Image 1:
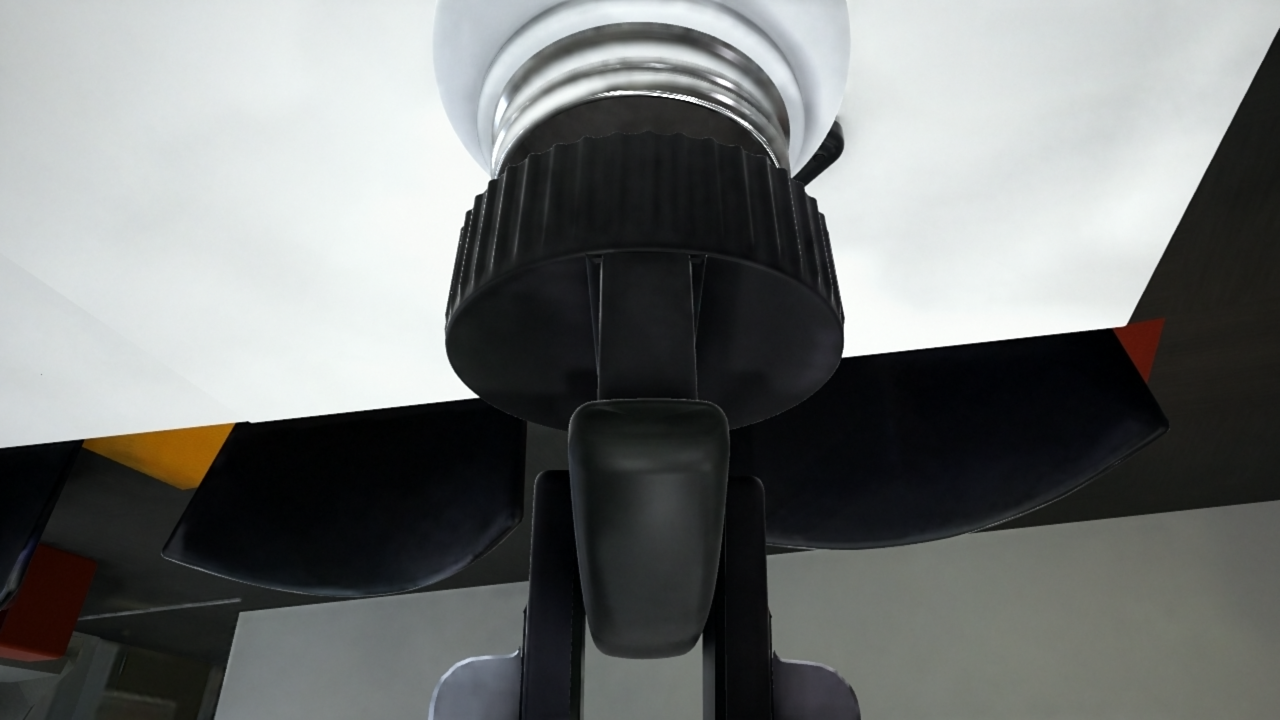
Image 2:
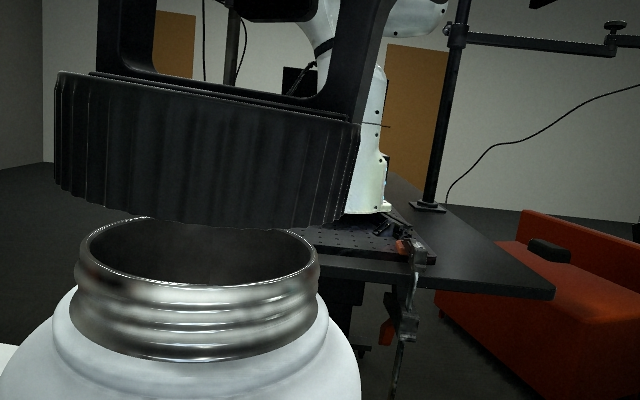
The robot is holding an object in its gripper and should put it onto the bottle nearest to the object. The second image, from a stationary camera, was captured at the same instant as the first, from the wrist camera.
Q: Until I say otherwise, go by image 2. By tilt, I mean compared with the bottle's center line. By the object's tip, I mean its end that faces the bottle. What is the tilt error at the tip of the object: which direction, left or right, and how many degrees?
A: Left, 2°

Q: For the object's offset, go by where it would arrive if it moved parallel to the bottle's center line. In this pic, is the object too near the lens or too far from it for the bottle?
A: Too far

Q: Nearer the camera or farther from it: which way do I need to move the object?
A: Nearer the camera.
